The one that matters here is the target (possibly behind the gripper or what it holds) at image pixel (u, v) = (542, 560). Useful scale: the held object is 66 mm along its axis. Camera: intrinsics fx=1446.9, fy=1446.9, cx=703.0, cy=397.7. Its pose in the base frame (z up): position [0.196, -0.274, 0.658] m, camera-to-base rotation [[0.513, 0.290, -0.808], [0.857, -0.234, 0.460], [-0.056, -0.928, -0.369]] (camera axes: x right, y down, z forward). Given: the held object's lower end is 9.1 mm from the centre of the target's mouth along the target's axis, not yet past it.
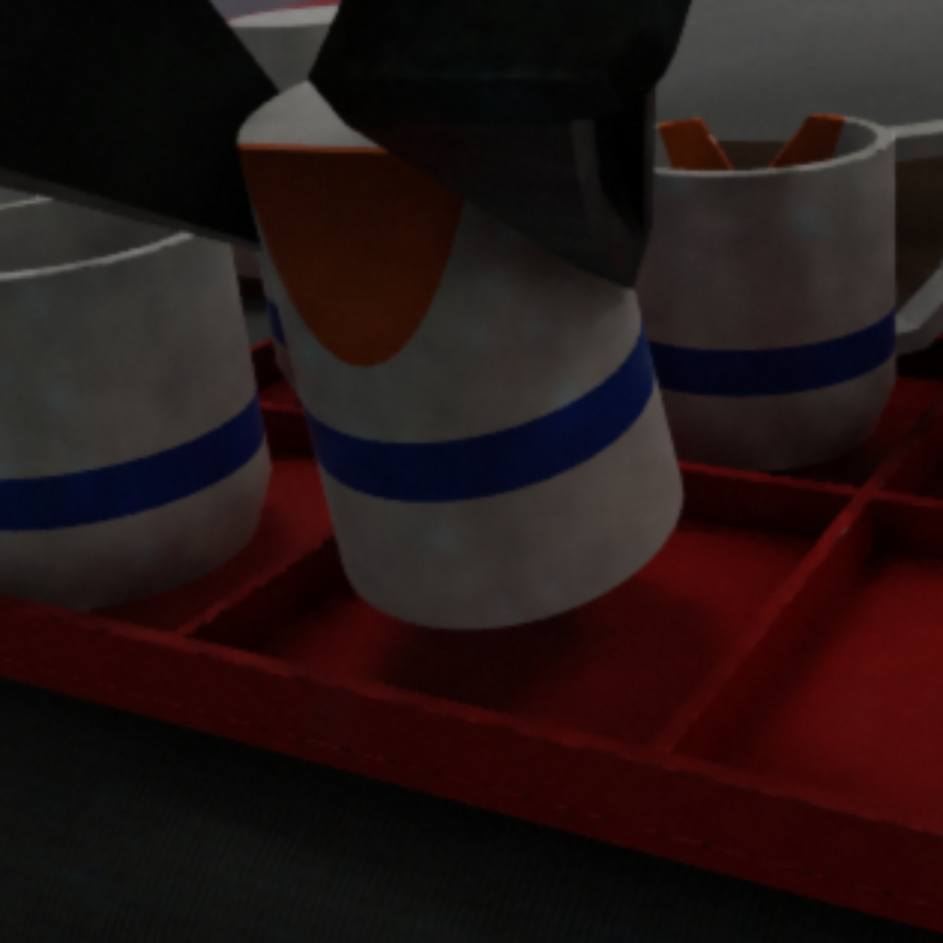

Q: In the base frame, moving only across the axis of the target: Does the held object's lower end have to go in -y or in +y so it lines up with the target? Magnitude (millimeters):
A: +y, 3.9 mm
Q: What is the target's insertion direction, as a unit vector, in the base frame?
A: [0.00, 0.00, -1.00]
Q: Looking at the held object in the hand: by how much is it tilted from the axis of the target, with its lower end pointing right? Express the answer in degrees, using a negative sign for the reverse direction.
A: +6.0
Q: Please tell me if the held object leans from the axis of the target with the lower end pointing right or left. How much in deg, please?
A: right, 6.0°
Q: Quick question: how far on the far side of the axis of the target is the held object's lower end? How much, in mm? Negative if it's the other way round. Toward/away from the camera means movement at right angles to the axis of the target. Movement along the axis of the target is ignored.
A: -1.3
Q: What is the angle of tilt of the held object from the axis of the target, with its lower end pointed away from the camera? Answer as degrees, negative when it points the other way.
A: +9.8
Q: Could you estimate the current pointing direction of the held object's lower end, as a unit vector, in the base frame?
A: [-0.12, 0.16, -0.98]
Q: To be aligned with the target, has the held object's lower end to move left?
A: no
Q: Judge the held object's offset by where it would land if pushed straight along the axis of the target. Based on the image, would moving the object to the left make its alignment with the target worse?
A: Yes
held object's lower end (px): (513, 514)
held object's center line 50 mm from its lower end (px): (438, 215)
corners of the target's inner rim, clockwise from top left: (182, 637), (475, 438), (856, 494), (646, 748)
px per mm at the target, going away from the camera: 3.0
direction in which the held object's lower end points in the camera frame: [0.13, 0.84, 0.53]
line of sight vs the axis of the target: 62.5°
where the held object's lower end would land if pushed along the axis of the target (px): (519, 567)
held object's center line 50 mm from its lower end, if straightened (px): (475, 190)
